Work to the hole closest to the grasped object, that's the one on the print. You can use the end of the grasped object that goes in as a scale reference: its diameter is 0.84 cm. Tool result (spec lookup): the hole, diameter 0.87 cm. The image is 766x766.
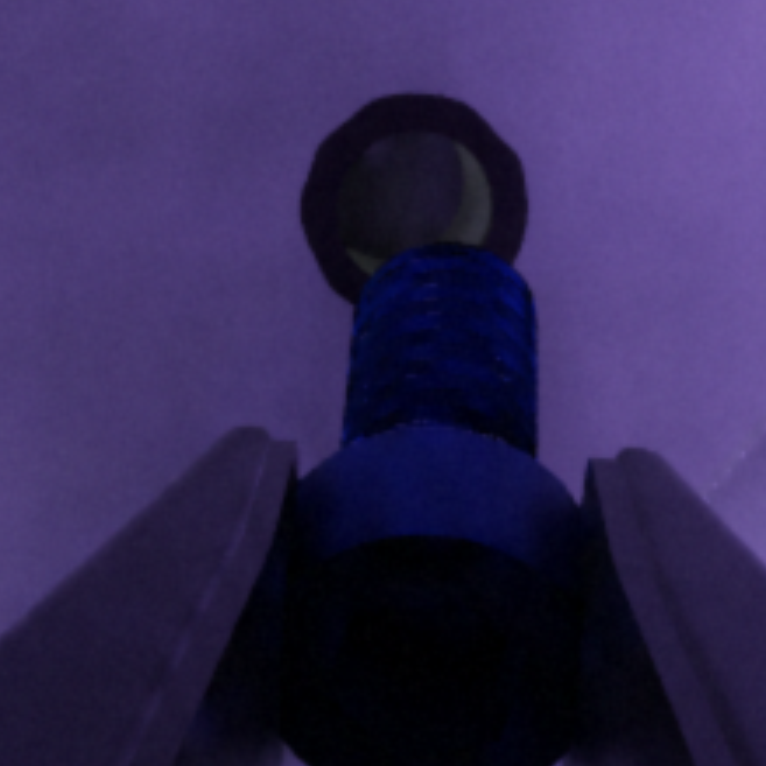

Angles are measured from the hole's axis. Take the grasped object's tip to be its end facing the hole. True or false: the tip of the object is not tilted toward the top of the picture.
False

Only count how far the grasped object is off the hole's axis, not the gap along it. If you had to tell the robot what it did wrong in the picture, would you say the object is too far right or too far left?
I'd say it's too far left.

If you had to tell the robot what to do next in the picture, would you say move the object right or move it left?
I'd say move it right.

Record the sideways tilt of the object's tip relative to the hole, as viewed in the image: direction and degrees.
Right, 10.3°

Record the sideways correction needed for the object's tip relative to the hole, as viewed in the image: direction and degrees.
Left, 10.3°

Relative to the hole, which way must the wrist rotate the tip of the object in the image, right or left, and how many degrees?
Left, 10.3 degrees
